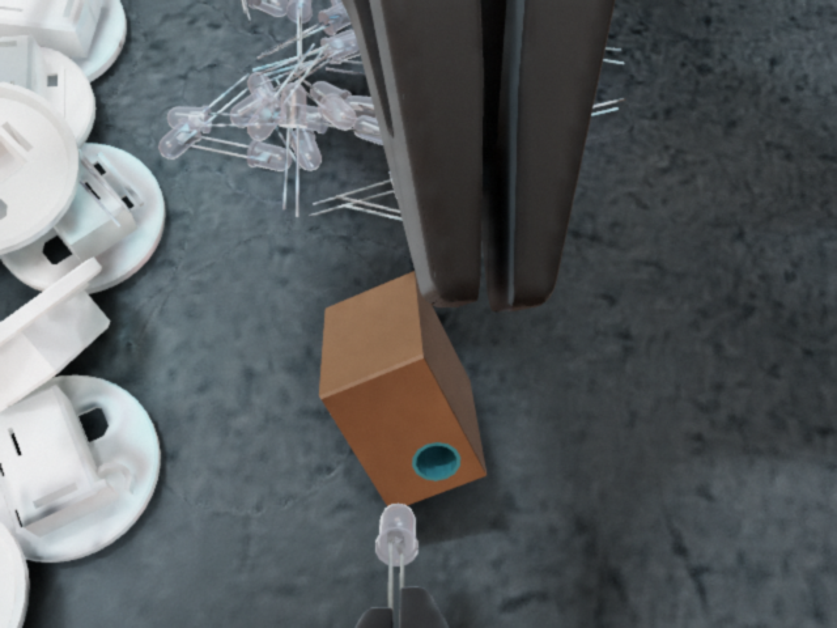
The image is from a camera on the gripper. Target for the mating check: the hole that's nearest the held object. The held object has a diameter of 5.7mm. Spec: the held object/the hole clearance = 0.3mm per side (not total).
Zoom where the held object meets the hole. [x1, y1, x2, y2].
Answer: [190, 280, 520, 610]
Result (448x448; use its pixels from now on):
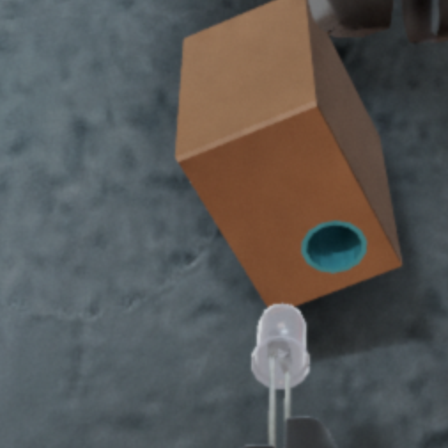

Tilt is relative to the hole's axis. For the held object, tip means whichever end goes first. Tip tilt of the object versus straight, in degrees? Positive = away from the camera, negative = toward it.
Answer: +8°

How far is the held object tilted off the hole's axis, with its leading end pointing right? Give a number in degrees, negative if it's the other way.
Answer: 3

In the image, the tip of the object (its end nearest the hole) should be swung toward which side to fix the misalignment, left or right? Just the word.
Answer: left

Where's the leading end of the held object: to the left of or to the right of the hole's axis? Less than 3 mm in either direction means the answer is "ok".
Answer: left

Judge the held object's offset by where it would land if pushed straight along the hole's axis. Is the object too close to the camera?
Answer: Yes.

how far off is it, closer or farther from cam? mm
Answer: closer, 4 mm
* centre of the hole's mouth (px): [334, 247]
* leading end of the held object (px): [282, 314]
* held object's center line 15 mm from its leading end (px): [278, 408]
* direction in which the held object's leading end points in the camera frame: [0.01, -0.38, 0.93]
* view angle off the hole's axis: 39 degrees
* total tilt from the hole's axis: 9 degrees
